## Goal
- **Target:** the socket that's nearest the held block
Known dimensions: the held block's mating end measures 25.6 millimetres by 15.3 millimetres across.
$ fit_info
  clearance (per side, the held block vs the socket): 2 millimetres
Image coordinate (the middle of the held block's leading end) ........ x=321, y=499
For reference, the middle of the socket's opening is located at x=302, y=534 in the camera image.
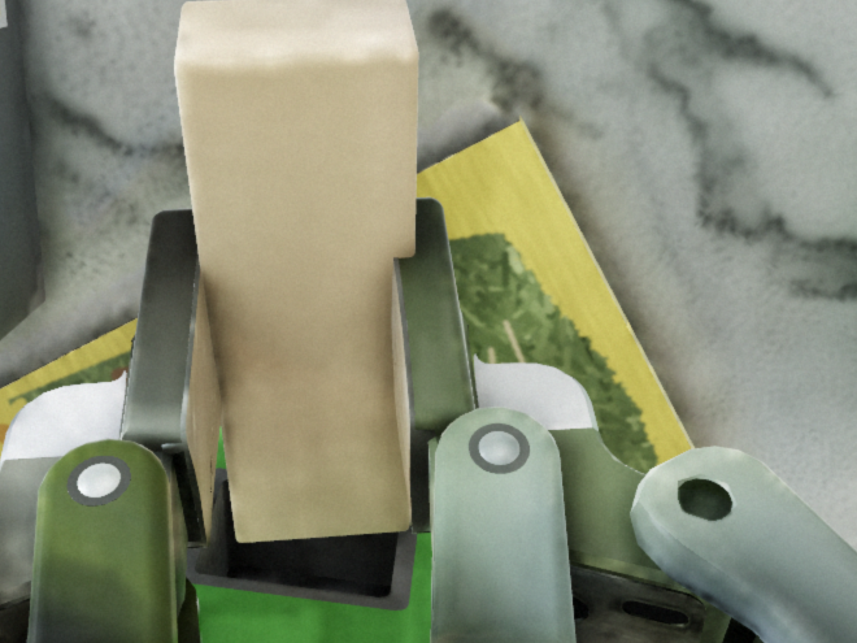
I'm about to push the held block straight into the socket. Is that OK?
No. Swing the held block's rear end 4° to the right, pivoting on its leading end. Roll it 12° clockwise, as seen from its rear end. Shift the held block 2.9 mm to the left and 1.8 mm further from the camera. Then push it straight in.
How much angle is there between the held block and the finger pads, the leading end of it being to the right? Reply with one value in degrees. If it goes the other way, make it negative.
1
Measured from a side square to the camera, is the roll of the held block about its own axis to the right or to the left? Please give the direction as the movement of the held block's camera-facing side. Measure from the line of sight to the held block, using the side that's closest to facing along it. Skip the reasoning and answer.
Left
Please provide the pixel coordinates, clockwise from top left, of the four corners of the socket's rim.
x=223, y=477, x=404, y=500, x=388, y=598, x=191, y=572
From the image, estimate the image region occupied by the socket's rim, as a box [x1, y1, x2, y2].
[191, 477, 404, 598]
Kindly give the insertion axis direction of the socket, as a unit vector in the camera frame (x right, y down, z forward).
[-0.04, 0.79, 0.61]
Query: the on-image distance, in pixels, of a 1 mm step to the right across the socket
6.5
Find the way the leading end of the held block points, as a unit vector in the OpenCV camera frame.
[0.03, 0.78, 0.63]
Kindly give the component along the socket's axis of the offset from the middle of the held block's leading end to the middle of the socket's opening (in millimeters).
10.0 mm
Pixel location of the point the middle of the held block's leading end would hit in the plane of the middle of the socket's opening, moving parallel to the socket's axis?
x=321, y=543
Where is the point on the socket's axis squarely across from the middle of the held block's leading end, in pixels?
x=301, y=490
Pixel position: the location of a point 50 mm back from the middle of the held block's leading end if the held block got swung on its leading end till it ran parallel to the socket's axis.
x=322, y=215
